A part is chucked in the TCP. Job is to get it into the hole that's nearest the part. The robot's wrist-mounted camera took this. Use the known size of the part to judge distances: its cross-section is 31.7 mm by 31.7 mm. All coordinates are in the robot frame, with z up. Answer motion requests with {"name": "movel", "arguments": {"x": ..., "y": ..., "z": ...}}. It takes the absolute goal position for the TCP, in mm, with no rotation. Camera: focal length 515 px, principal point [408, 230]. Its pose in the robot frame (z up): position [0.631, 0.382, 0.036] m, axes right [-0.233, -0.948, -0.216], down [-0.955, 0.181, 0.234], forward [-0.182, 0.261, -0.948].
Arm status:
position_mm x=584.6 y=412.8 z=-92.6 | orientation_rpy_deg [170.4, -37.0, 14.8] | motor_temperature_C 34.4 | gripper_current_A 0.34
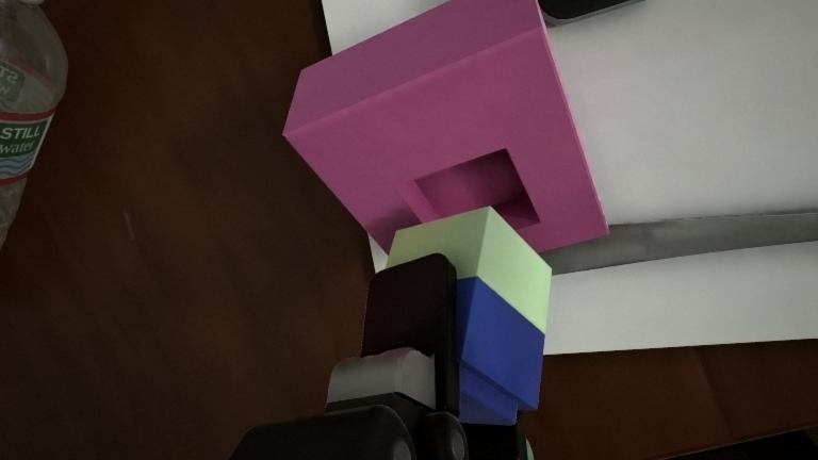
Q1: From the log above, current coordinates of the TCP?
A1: x=584.6 y=412.8 z=-92.6
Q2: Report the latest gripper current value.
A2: 0.34 A
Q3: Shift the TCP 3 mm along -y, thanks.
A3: {"name": "movel", "arguments": {"x": 584.6, "y": 409.8, "z": -92.6}}
